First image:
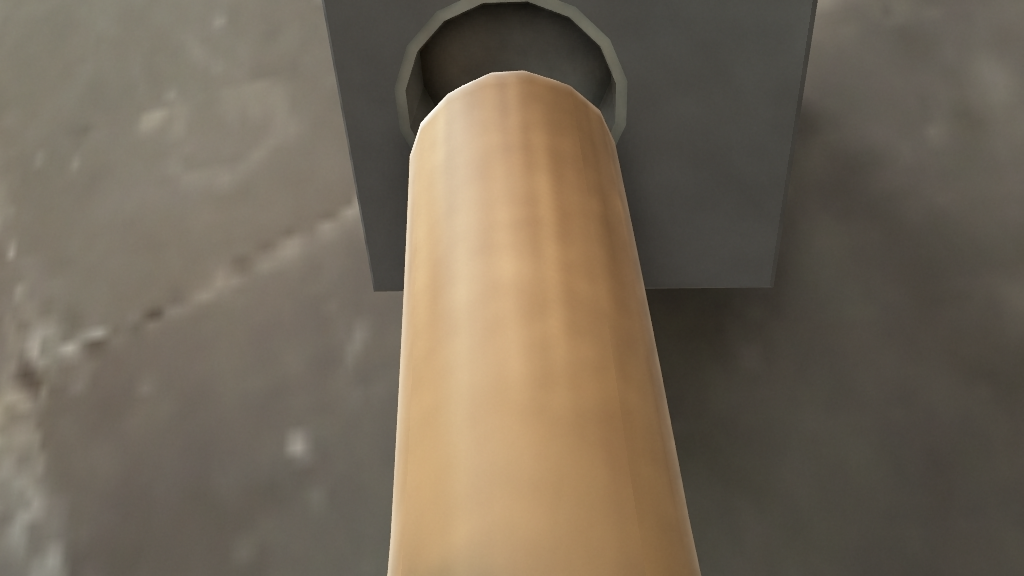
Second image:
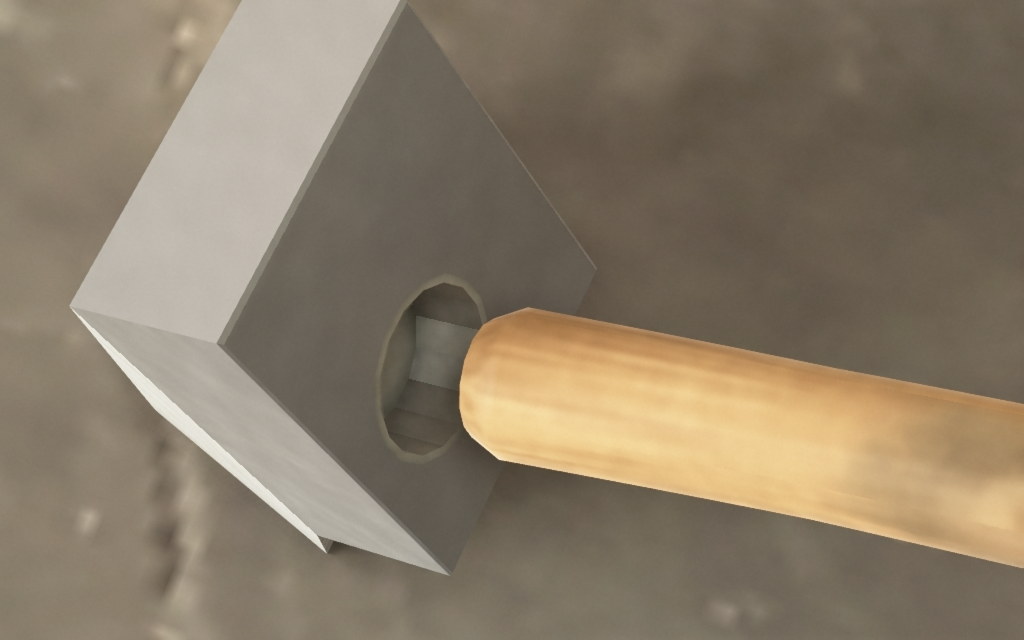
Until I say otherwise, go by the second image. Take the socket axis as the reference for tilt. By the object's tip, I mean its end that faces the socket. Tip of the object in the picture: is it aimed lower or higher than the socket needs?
lower
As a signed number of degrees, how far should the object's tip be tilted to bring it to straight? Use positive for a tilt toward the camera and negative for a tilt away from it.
-6.8°
